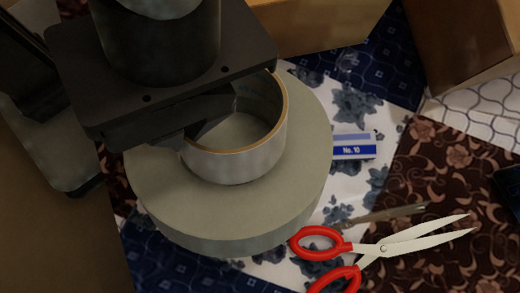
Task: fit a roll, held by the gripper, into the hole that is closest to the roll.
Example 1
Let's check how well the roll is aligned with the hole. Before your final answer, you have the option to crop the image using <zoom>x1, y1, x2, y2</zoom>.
<zoom>130, 20, 350, 240</zoom>
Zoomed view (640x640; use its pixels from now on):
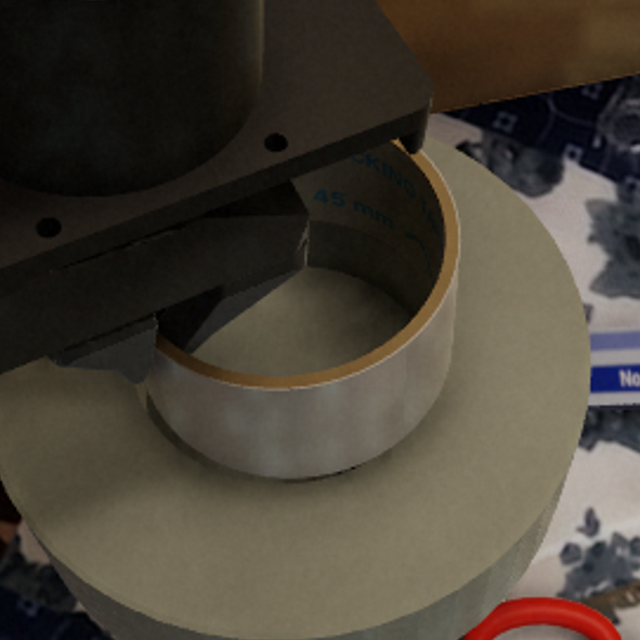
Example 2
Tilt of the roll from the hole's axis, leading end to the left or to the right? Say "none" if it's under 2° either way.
none
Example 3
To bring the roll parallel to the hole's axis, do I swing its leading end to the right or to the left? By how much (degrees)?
Left, 1°
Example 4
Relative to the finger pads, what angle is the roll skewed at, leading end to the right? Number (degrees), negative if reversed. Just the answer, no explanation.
4
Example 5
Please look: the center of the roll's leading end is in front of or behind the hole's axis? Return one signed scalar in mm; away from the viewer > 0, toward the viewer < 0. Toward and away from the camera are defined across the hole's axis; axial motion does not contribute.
-3.3
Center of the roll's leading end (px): (296, 336)
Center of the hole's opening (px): (287, 341)
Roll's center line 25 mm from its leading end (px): (290, 283)
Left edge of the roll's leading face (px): (140, 353)
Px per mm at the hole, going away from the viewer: 3.2
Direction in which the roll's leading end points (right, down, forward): [0.01, 0.50, 0.86]
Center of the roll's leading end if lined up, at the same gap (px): (285, 326)
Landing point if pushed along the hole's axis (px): (298, 350)
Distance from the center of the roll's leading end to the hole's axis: 4.3 mm
